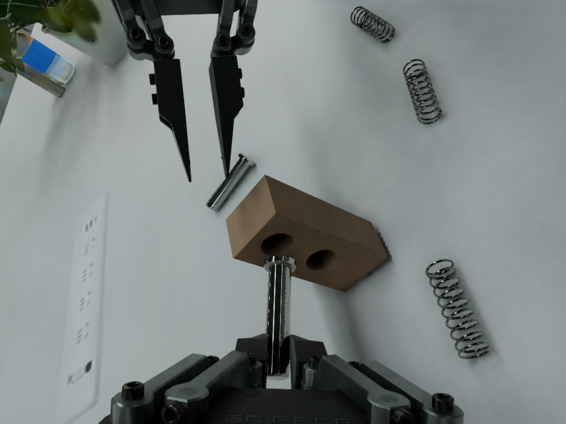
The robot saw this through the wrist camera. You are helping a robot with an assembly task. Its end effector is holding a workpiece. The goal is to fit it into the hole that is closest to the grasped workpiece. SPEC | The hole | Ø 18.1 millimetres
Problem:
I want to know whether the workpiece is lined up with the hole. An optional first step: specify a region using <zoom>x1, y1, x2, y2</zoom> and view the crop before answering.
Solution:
<zoom>200, 180, 400, 380</zoom>
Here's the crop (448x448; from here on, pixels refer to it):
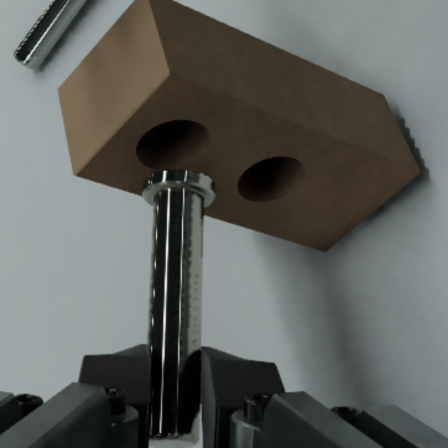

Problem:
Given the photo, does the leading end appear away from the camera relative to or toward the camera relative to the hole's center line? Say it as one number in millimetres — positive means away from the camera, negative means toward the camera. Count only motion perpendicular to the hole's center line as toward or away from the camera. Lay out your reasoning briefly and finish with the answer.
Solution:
Leading end at (179, 184), hole at (173, 145)
Gap along the axis ≈ 10.1 mm
Pushed straight in, it lands at (170, 151)
Its miss has a component of 4.7 px away from the camera
Scale that way ≈ 2.63 px/mm
Offset = 4.7 / 2.63 = 1.8 mm
Answer: +1.8

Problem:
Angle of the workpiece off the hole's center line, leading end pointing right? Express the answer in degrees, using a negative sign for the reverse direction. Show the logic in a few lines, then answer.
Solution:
Leading end at (179, 184)
50 mm back along its center line: (172, 402)
If it were straight, that would be at (231, 377)
The difference has a component of 65.5 px left
At about 4.9 px/mm, that's 65.5 / 4.9 = 13.4 mm
Its tail end leans asin(13.4 / 50) = 16° that way, so its leading end points right
Answer: +16

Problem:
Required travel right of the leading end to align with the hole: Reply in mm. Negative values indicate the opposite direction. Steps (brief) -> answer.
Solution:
Leading end at (179, 184), hole at (173, 145)
Gap along the axis ≈ 10.1 mm
Pushed straight in, it lands at (170, 151)
Its miss has a component of 4.4 px left
Scale that way ≈ 4.18 px/mm
Offset = 4.4 / 4.18 = 1.1 mm
Answer: +1.1

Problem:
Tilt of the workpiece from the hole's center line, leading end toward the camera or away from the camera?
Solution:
Toward

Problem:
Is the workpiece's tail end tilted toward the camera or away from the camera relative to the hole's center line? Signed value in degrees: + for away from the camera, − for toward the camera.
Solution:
+11
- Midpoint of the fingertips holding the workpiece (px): (174, 357)
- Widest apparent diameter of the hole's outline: 76 px
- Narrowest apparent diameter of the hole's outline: 48 px
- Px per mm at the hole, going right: 4.2
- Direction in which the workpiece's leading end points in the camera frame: [0.03, -0.86, 0.51]
